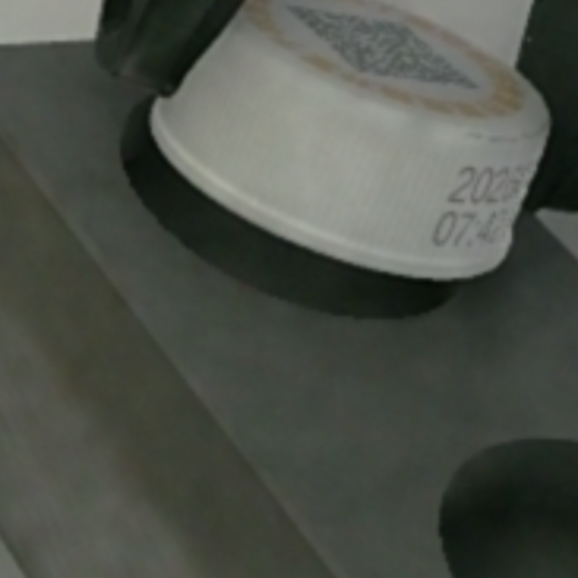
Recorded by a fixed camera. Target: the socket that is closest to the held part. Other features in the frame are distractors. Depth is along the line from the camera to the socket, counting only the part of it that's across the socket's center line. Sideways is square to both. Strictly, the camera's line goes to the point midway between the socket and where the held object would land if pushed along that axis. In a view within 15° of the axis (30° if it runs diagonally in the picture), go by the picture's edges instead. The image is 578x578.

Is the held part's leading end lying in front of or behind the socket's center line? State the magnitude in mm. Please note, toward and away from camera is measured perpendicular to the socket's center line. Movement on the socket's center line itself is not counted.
In front, 3.7 mm
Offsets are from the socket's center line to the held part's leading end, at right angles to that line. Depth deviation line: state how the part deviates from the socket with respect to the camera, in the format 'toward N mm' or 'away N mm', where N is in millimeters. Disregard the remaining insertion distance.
toward 3.7 mm
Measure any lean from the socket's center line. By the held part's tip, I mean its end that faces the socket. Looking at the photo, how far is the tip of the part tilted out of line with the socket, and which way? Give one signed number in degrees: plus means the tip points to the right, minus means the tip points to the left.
3°
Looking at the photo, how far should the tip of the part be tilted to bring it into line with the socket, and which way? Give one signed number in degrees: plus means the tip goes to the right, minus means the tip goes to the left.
-3°
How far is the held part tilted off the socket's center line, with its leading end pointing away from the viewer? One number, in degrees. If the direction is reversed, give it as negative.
-11
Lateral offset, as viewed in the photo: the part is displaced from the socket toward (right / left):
Right
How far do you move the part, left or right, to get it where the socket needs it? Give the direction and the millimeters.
1.9 mm left
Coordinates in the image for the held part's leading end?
(325, 182)
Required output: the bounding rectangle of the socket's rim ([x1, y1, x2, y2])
[119, 82, 469, 318]
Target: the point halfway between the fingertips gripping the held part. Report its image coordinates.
(357, 151)
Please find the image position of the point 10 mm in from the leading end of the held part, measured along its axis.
(369, 75)
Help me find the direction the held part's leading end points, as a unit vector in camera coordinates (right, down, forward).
[-0.29, 0.89, 0.34]
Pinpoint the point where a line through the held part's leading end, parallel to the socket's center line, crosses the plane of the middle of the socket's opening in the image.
(306, 224)
